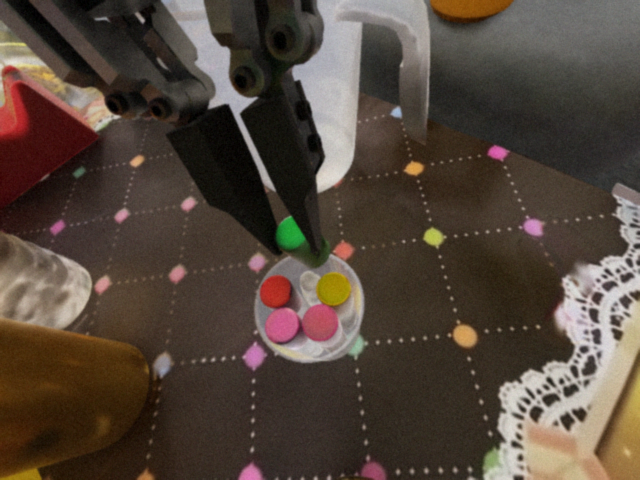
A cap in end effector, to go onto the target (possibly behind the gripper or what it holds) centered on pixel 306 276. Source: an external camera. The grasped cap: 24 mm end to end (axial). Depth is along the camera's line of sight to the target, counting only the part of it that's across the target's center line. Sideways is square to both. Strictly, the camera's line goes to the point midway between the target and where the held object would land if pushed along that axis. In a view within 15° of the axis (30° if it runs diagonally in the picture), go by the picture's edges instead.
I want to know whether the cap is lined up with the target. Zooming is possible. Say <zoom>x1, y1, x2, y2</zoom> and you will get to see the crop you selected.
<zoom>280, 230, 380, 330</zoom>
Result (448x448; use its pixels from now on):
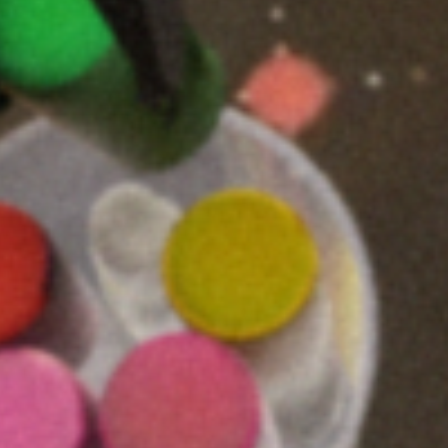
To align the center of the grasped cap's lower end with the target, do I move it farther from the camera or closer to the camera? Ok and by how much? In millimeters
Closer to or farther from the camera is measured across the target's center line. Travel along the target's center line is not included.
3.1 mm closer
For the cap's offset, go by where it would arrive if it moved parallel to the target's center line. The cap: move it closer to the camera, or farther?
Closer
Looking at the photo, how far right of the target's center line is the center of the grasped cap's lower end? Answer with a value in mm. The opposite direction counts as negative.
8.7
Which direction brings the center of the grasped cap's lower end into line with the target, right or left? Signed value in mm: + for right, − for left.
-8.7
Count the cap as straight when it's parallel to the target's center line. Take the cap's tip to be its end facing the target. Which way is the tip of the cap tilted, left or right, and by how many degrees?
Right, 12 degrees
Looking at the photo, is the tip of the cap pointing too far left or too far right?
It's pointing too far right.
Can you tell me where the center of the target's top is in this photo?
[120, 209]
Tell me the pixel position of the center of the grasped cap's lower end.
[152, 99]
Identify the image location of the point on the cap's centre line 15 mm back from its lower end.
[91, 46]
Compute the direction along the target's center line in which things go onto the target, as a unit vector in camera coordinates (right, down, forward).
[0.16, 0.44, 0.89]
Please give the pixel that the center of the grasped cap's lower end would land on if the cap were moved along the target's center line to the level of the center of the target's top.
[175, 151]
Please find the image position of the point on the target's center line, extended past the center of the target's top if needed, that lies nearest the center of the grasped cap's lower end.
[90, 162]
